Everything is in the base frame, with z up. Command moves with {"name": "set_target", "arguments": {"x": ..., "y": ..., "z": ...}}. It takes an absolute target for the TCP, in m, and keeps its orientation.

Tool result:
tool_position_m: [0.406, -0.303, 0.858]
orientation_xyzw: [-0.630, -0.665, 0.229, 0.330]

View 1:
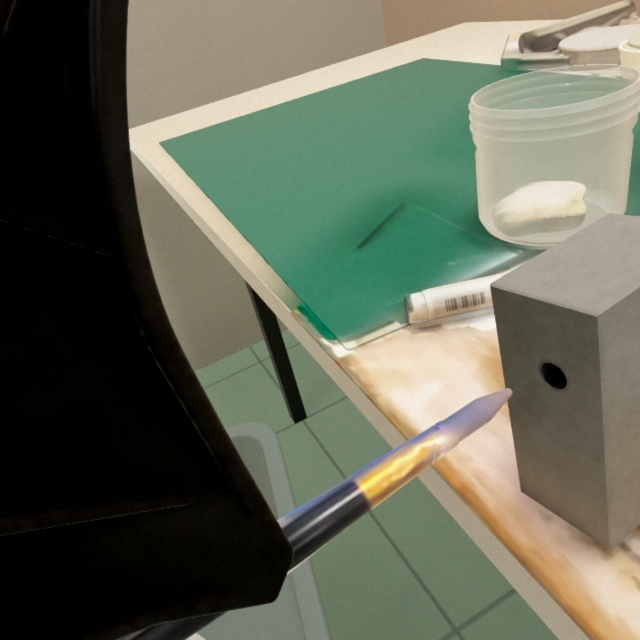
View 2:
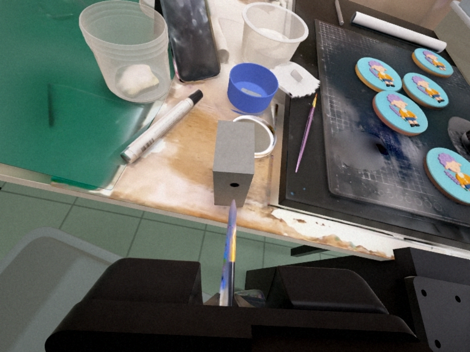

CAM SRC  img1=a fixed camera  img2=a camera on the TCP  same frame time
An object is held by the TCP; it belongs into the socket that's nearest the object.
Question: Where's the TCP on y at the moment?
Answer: -0.303 m
